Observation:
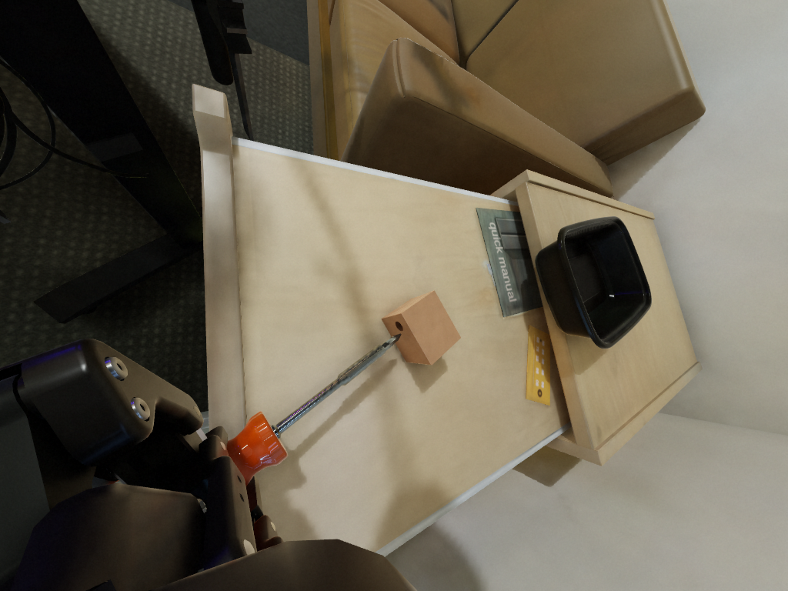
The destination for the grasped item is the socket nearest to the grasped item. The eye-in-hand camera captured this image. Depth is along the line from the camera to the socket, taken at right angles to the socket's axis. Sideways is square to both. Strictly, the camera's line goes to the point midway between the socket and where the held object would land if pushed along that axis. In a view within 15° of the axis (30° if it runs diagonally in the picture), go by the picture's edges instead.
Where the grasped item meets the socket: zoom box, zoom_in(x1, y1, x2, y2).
zoom_in(360, 290, 460, 390)
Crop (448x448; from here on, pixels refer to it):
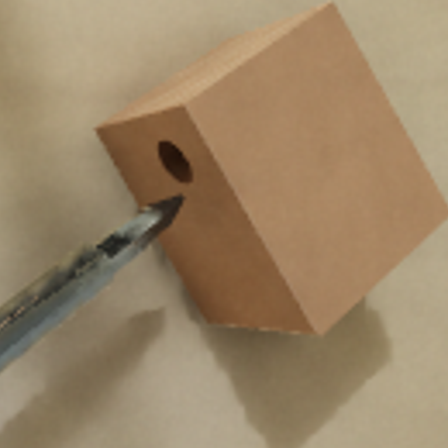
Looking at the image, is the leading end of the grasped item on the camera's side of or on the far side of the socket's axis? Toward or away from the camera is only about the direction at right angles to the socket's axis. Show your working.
Leading end at (182,197), socket at (174,162)
Gap along the axis ≈ 4.4 mm
Pushed straight in, it lands at (198,184)
Its miss has a component of 6.5 px towards the camera
Scale that way ≈ 2.34 px/mm
Offset = 6.5 / 2.34 = 2.8 mm
Answer: camera's side
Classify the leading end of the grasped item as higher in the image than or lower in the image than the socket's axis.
lower
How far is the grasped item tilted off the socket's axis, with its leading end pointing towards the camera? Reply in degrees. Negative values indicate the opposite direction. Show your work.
If it were straight, the grasped item would be seen about 65° from end-on
It's seen about 58° from end-on
Its tail end leans 65 - 58 = 7° towards the camera, so its leading end points away from the camera
Answer: -7
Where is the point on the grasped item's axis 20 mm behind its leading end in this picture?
(105,256)
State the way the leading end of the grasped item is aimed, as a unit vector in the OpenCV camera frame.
[0.69, -0.43, 0.58]
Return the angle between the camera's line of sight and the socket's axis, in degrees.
64
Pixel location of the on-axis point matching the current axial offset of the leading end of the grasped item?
(157,174)
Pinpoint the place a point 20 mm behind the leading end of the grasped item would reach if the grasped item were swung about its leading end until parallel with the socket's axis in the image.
(100,258)
